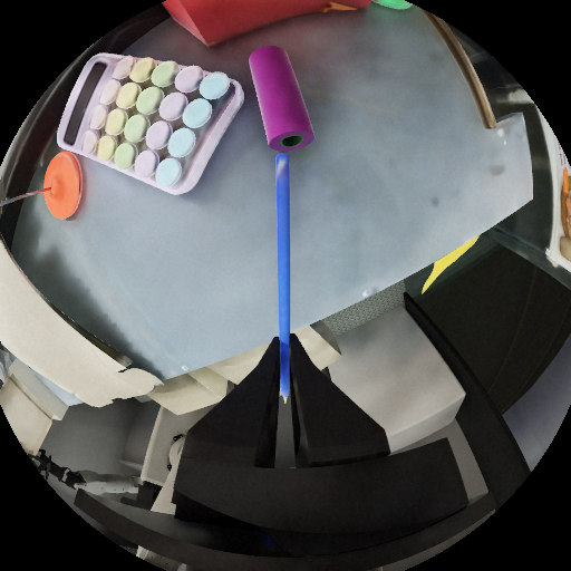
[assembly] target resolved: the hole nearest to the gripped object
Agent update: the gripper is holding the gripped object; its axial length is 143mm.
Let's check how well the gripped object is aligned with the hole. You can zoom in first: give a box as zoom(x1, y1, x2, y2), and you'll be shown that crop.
zoom(190, 100, 330, 240)
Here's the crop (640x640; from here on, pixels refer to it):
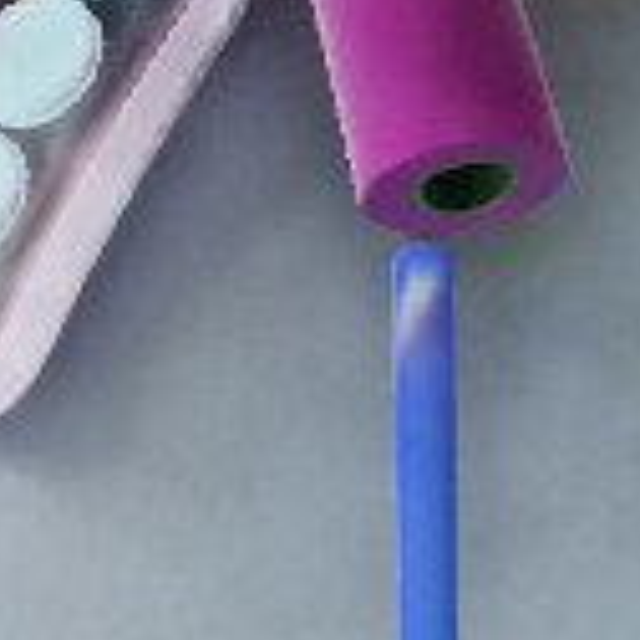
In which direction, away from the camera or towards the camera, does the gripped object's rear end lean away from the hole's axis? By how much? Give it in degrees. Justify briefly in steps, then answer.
If it were straight, the gripped object would be seen about 67° from end-on
It's seen about 75° from end-on
Its rear end leans 75 - 67 = 8° away from the camera, so its leading end points towards the camera
Final answer: Away, 8°
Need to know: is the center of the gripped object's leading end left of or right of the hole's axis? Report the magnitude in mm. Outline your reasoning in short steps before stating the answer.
Leading end at (424, 242), hole at (466, 188)
Gap along the axis ≈ 6.7 mm
Pushed straight in, it lands at (410, 182)
Its miss has a component of 53.2 px left
Scale that way ≈ 10.48 px/mm
Offset = 53.2 / 10.48 = 5.1 mm
Final answer: Left, 5.1 mm
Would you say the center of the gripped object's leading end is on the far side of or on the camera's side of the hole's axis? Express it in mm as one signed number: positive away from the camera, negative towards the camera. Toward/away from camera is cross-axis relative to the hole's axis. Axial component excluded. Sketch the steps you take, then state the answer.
Leading end at (424, 242), hole at (466, 188)
Gap along the axis ≈ 6.7 mm
Pushed straight in, it lands at (410, 182)
Its miss has a component of 17.8 px towards the camera
Scale that way ≈ 4.32 px/mm
Offset = 17.8 / 4.32 = 4.1 mm
Final answer: -4.1
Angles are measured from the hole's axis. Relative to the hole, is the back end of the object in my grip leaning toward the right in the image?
No
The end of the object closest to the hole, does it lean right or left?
It leans right.
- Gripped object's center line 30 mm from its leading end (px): (427, 556)
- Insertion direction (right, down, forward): [-0.20, -0.96, -0.21]
